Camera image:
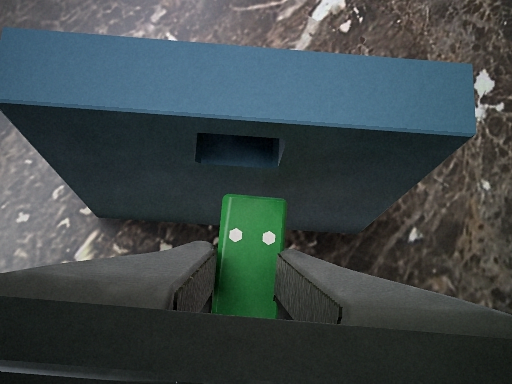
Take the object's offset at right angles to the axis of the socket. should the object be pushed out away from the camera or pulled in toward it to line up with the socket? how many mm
pulled in toward the camera, 7.4 mm

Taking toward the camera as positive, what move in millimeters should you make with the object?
7.4 mm

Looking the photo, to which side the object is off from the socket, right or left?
Right

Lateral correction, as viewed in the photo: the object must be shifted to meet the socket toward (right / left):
Left

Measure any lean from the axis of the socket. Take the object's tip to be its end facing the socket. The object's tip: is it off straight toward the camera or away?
Toward, by 2°.

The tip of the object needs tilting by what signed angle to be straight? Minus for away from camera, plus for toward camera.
-2°

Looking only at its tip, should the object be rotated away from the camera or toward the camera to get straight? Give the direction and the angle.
Away from the camera, 2°

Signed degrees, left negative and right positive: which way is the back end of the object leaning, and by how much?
-2°

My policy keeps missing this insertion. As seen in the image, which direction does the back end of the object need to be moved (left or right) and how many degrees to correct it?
Right, 2 degrees
